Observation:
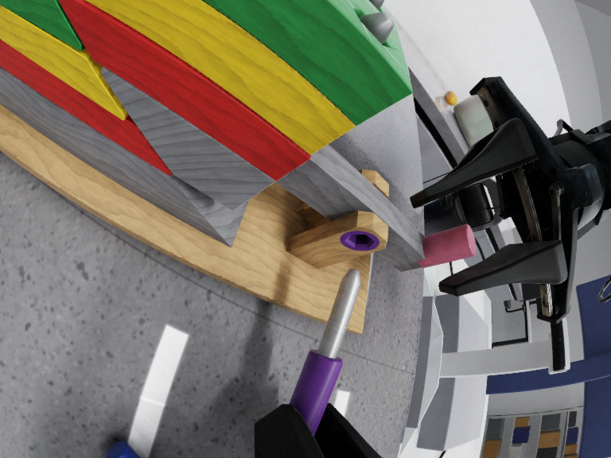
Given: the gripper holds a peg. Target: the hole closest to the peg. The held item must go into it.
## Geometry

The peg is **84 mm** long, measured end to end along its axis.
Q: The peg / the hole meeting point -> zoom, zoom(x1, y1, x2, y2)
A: zoom(270, 180, 420, 330)
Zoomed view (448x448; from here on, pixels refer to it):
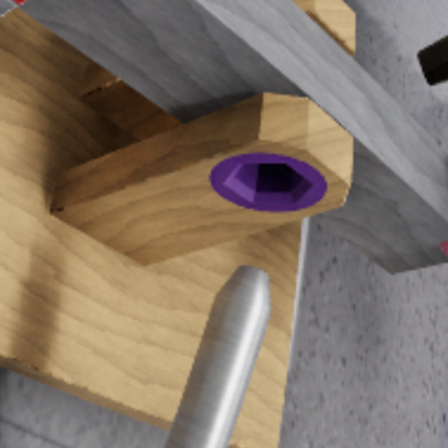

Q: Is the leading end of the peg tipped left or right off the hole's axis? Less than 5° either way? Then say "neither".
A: Right

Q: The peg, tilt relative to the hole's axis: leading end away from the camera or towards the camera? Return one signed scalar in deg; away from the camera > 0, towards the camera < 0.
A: -13.1

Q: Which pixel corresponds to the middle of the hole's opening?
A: (268, 182)

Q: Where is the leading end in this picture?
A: (254, 268)

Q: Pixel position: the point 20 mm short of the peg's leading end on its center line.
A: (208, 410)

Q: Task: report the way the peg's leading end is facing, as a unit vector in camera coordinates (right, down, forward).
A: [0.33, -0.91, 0.26]

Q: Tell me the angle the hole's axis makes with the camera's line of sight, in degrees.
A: 60.6°

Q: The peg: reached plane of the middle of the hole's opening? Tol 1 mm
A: No

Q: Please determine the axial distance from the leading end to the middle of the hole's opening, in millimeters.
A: 13 mm

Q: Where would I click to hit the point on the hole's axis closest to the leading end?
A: (258, 268)

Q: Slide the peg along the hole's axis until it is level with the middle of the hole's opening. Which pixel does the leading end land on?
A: (264, 183)
